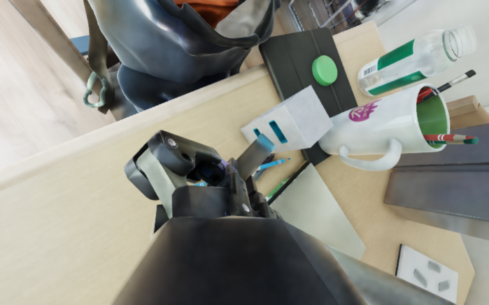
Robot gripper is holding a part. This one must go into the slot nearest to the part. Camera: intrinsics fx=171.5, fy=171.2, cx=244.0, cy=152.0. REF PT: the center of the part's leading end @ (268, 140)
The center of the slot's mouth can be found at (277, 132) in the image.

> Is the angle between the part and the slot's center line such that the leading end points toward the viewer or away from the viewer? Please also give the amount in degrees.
0°

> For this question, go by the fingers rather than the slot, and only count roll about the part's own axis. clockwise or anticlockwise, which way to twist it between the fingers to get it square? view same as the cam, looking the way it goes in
clockwise

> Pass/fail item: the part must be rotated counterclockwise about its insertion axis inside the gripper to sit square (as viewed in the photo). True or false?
False

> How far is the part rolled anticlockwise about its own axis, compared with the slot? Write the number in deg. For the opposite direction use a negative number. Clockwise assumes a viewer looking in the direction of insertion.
13

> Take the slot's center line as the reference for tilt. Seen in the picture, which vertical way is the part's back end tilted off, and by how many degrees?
Down, 8°

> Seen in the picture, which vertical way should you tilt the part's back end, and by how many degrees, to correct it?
Up, 8°

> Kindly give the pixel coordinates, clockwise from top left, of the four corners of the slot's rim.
(268, 123), (274, 120), (287, 141), (281, 142)

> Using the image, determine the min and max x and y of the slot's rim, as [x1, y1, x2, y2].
[268, 120, 287, 142]

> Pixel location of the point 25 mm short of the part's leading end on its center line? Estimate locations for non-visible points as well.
(255, 154)

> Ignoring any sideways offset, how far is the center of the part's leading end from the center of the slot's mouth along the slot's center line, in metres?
0.0169 m

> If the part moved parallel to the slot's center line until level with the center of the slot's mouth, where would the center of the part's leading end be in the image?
(277, 132)
